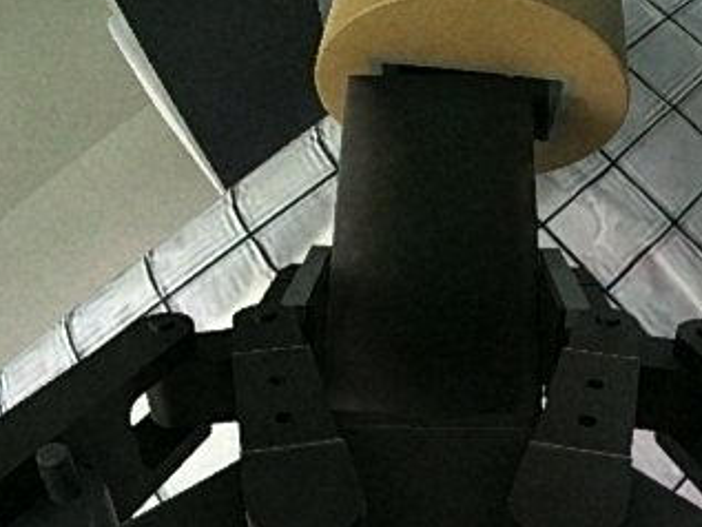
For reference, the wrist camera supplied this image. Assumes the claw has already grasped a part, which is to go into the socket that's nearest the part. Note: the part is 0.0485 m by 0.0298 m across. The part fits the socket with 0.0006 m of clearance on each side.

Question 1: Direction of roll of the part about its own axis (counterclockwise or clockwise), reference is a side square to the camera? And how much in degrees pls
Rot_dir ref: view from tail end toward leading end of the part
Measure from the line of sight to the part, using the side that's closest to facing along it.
Counterclockwise, 1°
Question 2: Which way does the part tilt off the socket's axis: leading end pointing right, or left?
Left
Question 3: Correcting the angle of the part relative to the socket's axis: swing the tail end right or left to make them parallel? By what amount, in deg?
Left, 6°
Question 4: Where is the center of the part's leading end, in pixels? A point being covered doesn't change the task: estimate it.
(439, 104)
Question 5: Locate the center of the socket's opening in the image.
(470, 104)
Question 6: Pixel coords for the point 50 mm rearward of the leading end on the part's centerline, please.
(436, 275)
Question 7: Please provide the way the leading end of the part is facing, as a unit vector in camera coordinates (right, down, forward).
[0.04, -0.90, 0.44]
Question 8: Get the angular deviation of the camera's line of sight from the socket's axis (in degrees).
55°
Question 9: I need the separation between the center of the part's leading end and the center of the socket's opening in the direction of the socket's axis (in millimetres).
3.0 mm
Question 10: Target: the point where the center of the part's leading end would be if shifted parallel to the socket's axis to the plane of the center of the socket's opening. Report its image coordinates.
(440, 95)
